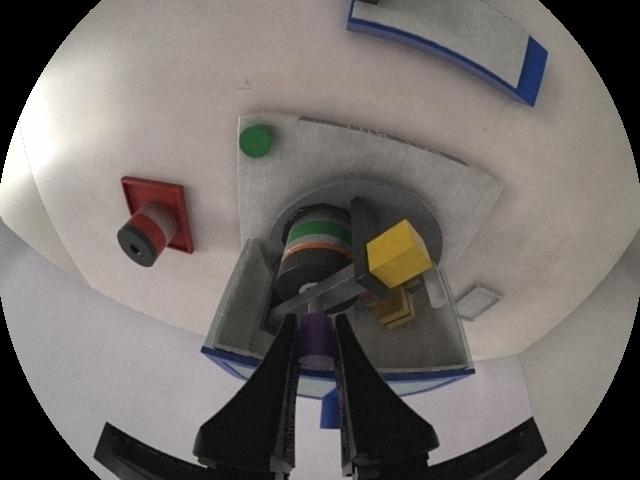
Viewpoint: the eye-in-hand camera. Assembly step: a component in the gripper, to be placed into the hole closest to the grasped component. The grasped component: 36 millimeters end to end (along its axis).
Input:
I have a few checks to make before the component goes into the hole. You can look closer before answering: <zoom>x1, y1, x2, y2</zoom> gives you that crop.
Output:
<zoom>280, 270, 380, 370</zoom>
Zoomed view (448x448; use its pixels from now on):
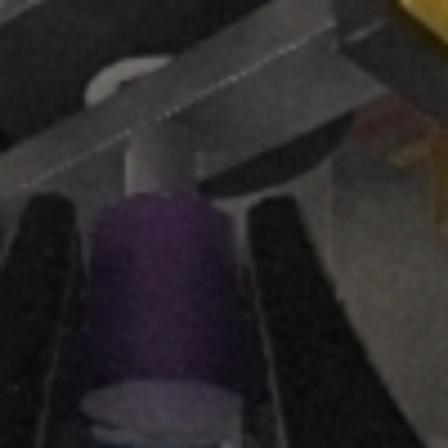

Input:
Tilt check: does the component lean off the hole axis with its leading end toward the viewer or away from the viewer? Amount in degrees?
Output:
away, 2°

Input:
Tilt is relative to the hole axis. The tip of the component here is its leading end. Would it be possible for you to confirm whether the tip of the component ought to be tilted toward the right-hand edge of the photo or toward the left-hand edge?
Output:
It ought to be tilted toward the right-hand edge.

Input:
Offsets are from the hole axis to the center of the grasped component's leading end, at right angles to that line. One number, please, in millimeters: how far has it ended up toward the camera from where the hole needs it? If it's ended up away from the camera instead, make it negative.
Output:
+9.0 mm

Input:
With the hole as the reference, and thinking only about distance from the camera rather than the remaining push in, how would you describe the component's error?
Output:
Closer to the camera than the target

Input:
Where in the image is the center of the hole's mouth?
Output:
(159, 162)

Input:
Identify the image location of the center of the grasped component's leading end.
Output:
(161, 129)

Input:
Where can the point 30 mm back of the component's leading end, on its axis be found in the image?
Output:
(162, 356)

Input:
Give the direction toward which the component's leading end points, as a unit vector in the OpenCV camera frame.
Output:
[-0.01, -0.63, 0.77]

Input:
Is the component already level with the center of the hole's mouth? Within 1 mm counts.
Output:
yes

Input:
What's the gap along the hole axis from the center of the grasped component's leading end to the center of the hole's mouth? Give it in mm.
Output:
0.9 mm

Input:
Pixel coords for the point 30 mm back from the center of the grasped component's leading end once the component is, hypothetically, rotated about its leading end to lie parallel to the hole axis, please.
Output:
(136, 357)

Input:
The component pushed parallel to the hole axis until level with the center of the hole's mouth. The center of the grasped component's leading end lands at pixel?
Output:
(162, 123)
